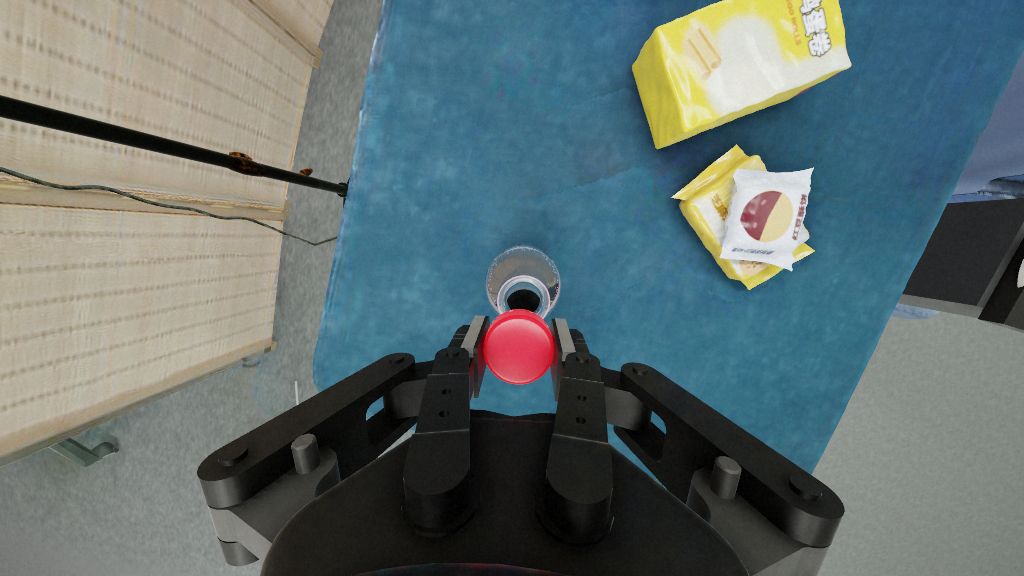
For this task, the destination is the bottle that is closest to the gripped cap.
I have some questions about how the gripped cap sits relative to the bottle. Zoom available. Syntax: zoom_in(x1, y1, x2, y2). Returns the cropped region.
zoom_in(420, 250, 560, 390)
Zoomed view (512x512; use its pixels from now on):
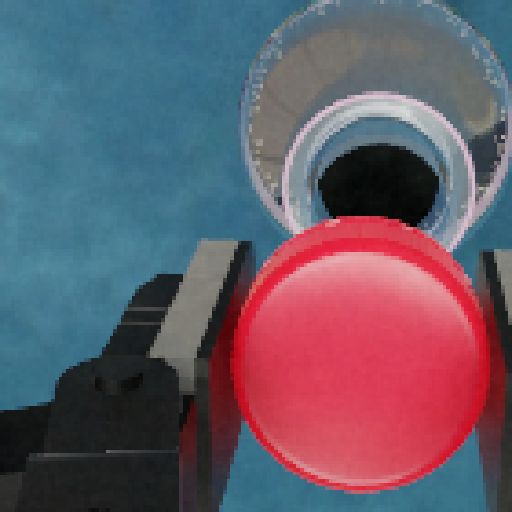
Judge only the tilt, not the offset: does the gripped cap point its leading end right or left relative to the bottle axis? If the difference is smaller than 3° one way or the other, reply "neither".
neither
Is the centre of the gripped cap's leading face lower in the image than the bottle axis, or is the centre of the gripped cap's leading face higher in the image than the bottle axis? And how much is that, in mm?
lower, 8 mm
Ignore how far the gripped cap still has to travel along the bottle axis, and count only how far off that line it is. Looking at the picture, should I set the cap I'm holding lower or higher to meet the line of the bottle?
higher
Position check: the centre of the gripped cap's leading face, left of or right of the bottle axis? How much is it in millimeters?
left, 2 mm
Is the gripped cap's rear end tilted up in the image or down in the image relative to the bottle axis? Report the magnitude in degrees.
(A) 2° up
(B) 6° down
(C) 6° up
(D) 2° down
C
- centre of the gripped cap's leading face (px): (361, 335)
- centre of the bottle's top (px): (379, 211)
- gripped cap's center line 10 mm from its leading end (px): (361, 354)
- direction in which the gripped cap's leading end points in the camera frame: [0.03, -0.06, 1.00]
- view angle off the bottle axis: 13°
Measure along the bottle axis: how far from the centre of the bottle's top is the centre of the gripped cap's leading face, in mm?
Hard to tell from nearly end-on: probably 32 to 52 mm. A side view would help.
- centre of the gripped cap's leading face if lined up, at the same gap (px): (381, 278)
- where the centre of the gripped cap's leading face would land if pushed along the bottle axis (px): (364, 257)
